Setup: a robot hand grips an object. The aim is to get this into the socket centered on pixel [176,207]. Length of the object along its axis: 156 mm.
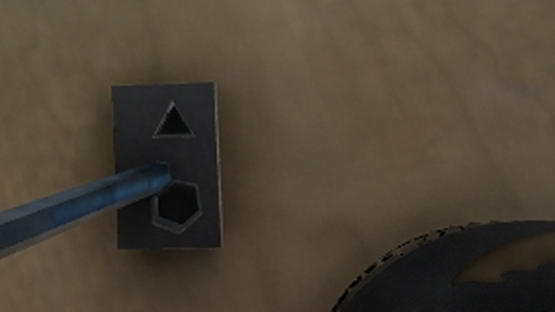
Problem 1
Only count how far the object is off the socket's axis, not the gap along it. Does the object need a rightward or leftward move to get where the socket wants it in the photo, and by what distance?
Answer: Rightward, 4 mm
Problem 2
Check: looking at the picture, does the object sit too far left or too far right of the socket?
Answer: Too far left
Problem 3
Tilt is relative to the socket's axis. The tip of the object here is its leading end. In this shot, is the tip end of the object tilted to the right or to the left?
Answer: It's tilted to the right.
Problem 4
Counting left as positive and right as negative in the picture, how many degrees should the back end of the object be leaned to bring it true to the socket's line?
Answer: -13.1°
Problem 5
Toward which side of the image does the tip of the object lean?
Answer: Right
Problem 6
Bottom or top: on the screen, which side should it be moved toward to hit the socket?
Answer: bottom
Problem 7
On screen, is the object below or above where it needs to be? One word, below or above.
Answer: above
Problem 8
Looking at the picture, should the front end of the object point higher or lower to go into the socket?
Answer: lower
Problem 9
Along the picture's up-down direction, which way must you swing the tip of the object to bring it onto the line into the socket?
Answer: Downward
